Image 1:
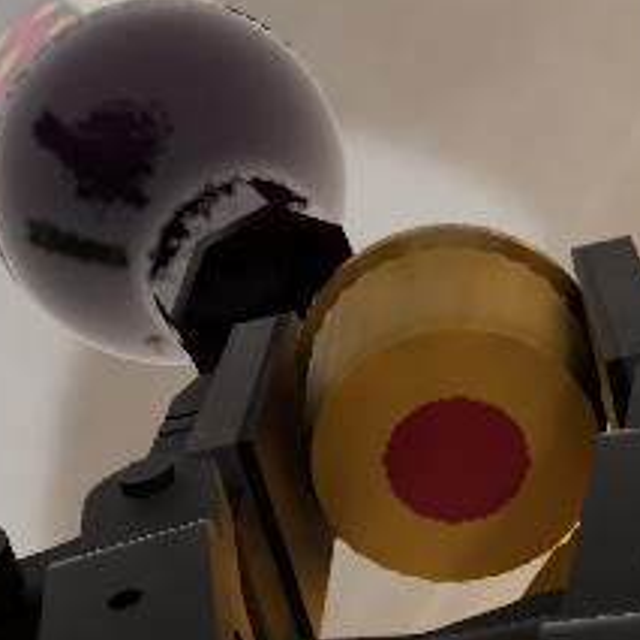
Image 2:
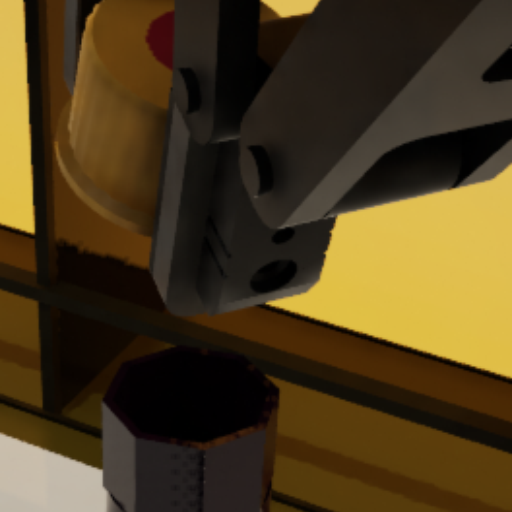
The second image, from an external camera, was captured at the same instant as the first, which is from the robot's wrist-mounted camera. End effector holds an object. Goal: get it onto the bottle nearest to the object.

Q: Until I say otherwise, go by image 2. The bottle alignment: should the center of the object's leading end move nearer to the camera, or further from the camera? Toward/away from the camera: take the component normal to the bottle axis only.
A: Nearer
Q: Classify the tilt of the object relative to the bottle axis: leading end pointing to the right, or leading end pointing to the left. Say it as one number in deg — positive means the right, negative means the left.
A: -9
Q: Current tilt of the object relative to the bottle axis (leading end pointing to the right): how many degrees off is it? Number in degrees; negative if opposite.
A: -9
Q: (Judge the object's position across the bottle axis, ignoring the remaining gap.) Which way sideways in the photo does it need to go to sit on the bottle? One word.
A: right
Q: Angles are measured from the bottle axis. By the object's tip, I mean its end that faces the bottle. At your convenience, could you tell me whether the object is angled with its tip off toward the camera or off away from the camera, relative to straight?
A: Away
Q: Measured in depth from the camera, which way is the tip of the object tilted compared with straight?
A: Away from the camera
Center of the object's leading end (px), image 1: (448, 367)
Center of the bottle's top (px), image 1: (273, 305)
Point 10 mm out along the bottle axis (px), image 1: (292, 329)
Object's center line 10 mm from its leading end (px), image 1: (452, 411)
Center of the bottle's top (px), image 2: (191, 393)
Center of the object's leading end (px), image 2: (173, 155)
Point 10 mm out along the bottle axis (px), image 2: (193, 337)
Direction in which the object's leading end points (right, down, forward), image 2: [-0.21, 0.62, 0.76]
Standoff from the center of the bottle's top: 33 mm
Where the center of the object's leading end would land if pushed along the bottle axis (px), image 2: (170, 350)
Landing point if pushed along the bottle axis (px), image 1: (359, 282)
